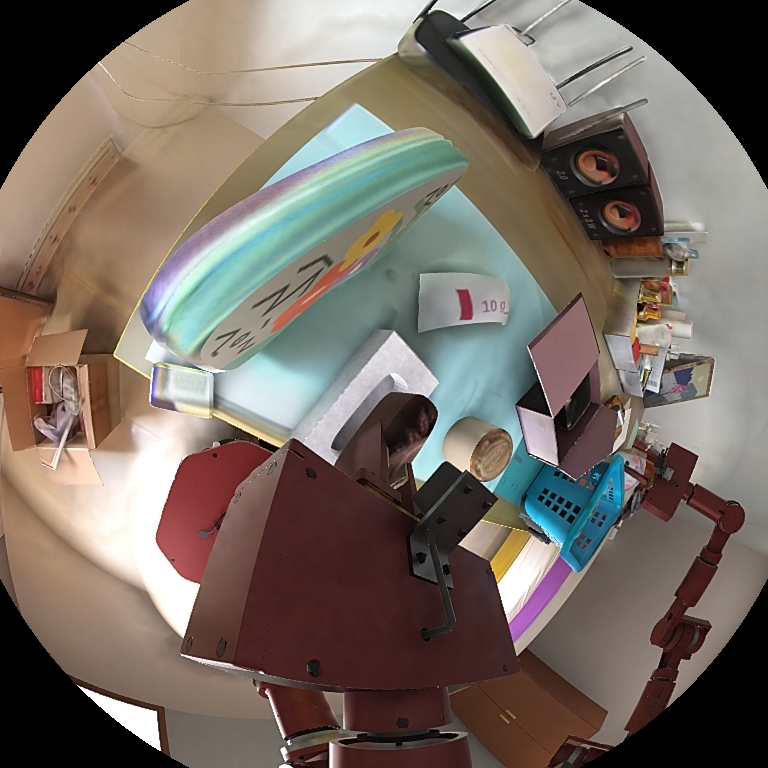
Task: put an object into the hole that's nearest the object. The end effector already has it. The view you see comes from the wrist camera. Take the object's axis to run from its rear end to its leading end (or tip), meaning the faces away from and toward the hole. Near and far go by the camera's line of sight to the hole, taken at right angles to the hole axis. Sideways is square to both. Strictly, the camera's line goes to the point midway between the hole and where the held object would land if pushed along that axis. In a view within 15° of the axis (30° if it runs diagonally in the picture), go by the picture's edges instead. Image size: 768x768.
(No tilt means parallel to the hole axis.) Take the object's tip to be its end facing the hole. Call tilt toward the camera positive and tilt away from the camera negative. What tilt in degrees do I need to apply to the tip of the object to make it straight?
+8°
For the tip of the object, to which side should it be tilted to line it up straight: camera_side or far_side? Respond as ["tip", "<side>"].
["tip", "camera_side"]
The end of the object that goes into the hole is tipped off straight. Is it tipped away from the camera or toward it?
away
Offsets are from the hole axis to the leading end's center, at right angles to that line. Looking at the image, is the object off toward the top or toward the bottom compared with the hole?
It's off toward the bottom of the image.
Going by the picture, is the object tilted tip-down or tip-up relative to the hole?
tip-down
